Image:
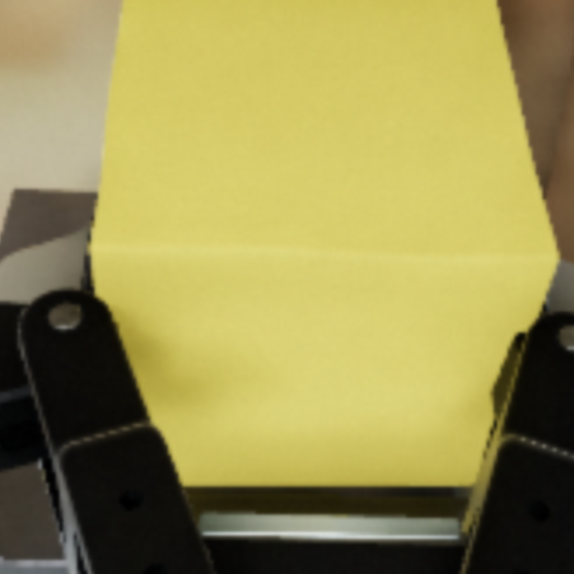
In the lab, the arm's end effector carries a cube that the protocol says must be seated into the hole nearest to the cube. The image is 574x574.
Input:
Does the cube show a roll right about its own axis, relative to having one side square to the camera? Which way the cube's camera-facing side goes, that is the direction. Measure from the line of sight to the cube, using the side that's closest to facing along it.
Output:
Yes
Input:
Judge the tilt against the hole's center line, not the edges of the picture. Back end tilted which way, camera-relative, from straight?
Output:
Toward the camera.
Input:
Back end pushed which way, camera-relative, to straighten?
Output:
Away from the camera.
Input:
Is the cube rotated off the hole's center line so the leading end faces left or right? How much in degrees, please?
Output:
1° left
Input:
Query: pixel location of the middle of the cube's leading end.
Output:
(294, 340)
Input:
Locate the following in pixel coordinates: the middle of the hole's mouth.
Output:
(307, 350)
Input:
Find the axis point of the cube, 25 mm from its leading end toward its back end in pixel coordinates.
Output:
(303, 252)
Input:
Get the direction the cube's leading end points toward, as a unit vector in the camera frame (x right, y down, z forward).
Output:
[-0.08, 0.66, 0.74]
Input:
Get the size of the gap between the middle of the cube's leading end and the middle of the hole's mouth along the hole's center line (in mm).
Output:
2.9
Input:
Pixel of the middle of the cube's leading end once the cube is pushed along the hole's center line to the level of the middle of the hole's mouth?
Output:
(294, 351)
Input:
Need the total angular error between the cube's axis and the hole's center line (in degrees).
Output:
5
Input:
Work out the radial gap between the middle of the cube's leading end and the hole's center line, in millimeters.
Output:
2.6
